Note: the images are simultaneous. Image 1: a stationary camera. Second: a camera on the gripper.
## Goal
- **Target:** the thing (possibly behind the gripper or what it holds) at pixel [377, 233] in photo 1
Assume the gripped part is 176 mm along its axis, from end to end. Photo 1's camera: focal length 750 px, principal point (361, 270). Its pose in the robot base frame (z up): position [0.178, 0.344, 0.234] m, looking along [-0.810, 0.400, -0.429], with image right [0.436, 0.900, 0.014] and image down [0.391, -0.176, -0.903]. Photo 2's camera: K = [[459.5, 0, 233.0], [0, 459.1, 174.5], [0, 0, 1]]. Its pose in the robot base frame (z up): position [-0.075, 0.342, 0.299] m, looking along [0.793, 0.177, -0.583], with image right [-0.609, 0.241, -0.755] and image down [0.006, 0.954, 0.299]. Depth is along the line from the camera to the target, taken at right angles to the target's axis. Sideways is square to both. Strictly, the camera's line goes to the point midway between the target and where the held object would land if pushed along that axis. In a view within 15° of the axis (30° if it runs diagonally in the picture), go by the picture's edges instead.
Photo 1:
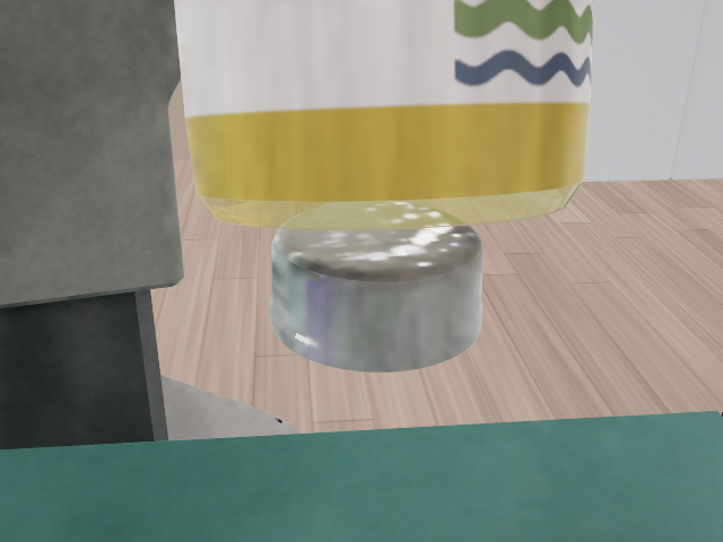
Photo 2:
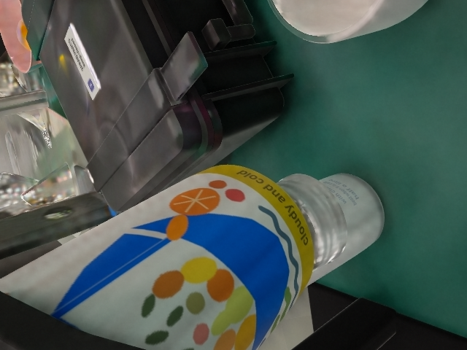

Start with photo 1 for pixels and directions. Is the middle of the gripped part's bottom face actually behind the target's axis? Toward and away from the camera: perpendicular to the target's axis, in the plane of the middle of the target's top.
No
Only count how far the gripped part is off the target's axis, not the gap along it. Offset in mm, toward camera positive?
10.0 mm
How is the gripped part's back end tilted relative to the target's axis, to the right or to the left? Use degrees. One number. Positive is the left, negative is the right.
3
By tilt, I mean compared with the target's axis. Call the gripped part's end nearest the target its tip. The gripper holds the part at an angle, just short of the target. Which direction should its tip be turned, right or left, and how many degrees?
Left, 3 degrees
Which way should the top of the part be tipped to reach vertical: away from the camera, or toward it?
toward
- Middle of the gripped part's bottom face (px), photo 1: (389, 207)
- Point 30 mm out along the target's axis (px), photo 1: (381, 69)
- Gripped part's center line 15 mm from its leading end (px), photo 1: (386, 116)
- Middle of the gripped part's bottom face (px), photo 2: (248, 232)
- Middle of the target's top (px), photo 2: (281, 233)
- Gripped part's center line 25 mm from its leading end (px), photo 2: (213, 261)
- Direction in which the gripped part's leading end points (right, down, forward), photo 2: [0.56, -0.35, 0.75]
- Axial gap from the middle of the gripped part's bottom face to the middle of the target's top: 9.0 mm
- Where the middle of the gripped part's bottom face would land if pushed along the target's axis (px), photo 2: (264, 224)
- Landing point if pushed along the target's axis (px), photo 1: (387, 255)
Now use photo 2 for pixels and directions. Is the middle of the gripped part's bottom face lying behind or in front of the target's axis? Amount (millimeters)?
7.8 mm behind
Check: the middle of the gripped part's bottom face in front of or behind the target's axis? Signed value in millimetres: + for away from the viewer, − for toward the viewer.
7.8
